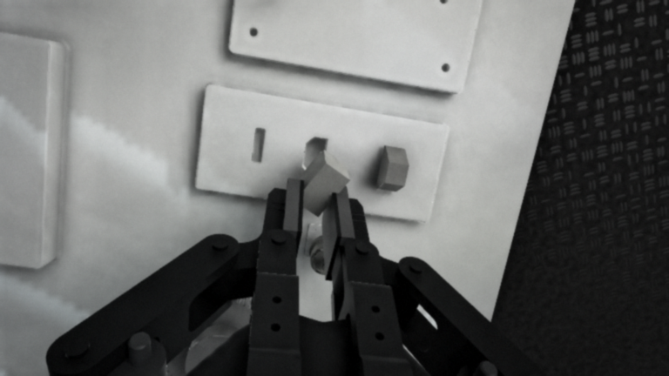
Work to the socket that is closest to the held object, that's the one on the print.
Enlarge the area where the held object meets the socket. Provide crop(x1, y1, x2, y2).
crop(270, 120, 370, 220)
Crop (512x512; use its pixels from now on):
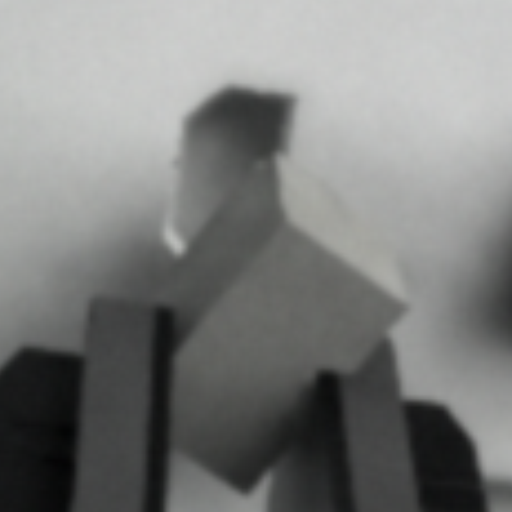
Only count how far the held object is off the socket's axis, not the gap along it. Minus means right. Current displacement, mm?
-1.7 mm
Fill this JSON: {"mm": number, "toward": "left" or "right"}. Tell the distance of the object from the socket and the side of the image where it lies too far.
{"mm": 1.7, "toward": "right"}
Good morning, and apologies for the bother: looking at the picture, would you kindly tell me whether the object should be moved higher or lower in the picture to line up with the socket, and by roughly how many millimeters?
Higher, by 3.4 mm
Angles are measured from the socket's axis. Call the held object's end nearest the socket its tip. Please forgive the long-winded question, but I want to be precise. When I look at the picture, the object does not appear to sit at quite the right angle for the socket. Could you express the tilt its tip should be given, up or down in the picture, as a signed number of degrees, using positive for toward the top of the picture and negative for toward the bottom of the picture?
-13°
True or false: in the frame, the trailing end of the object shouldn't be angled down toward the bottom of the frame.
True
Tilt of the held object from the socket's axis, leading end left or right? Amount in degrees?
Left, 1°
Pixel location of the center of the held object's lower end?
[249, 239]
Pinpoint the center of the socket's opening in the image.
[226, 186]
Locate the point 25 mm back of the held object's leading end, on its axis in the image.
[265, 357]
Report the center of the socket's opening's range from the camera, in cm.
21.0 cm
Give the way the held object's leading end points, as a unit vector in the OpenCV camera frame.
[-0.08, -0.42, 0.90]
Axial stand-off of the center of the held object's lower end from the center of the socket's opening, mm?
Hard to tell when looking along the axis: about 0 to 16 mm. A look from the side would help.
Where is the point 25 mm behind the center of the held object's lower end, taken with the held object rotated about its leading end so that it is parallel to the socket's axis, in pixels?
[260, 291]
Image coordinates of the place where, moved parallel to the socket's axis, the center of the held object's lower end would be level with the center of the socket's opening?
[245, 221]
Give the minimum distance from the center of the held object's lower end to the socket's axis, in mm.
3.8 mm
